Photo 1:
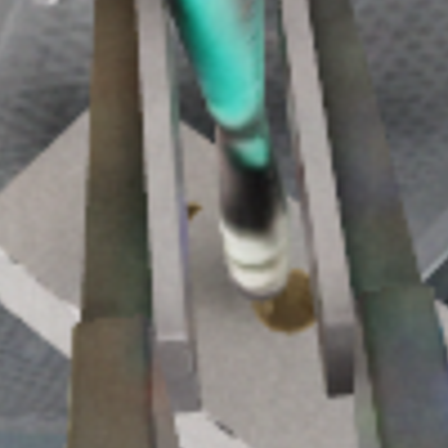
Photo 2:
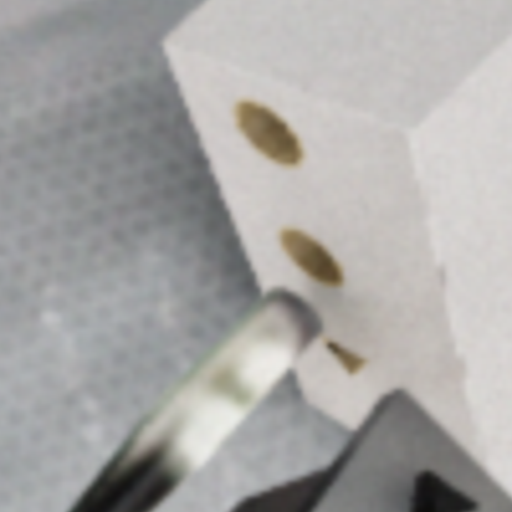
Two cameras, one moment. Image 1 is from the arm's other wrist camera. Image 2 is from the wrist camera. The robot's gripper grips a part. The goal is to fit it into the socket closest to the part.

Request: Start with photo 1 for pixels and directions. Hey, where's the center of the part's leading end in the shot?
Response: (259, 273)
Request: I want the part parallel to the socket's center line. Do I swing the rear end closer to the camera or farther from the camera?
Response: farther
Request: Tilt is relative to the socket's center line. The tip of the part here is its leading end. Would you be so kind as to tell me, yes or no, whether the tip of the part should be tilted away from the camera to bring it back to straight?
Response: No
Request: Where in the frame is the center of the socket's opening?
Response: (288, 300)
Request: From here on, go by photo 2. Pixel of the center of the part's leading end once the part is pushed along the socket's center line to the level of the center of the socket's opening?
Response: (326, 281)
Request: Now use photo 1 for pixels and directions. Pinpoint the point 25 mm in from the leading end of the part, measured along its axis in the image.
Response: (258, 224)
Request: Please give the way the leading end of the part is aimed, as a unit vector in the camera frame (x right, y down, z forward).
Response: [-0.01, 0.42, 0.91]
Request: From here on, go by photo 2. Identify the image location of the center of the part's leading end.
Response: (295, 312)
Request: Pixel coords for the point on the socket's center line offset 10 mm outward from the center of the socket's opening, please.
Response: (268, 298)
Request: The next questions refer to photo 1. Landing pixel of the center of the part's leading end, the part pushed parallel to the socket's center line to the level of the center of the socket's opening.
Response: (260, 291)
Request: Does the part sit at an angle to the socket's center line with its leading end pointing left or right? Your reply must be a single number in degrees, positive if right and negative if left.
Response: -1
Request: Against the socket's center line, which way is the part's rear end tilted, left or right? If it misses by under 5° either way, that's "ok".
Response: ok
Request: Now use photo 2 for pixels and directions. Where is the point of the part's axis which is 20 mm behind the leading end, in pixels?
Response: (215, 392)
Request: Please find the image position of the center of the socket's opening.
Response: (310, 257)
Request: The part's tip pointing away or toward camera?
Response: away
